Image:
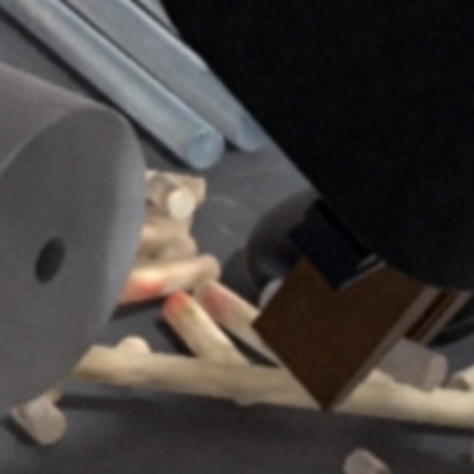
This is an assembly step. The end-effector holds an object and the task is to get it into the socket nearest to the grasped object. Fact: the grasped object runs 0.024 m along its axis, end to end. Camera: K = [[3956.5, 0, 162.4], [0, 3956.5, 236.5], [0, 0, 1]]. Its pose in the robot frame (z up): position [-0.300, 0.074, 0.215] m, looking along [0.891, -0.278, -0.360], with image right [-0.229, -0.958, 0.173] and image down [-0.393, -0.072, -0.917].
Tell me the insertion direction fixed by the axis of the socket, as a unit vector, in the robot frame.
[0.76, 0.65, 0.00]
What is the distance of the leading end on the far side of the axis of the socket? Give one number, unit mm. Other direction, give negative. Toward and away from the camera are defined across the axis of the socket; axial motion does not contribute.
+0.1
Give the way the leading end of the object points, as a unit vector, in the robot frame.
[0.77, 0.63, 0.02]
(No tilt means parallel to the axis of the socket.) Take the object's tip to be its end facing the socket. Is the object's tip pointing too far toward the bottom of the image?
No
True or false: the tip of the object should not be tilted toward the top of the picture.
True
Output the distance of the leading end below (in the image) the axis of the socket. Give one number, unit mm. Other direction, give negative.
-6.5
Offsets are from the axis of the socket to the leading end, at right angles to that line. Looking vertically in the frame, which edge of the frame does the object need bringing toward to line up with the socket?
The bottom edge
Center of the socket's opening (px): [50, 260]
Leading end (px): [270, 296]
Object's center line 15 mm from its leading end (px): [375, 346]
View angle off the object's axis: 61°
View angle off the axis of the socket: 59°
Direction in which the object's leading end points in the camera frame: [-0.78, -0.37, 0.50]
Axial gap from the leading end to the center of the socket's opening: 29.1 mm
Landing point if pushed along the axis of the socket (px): [72, 210]
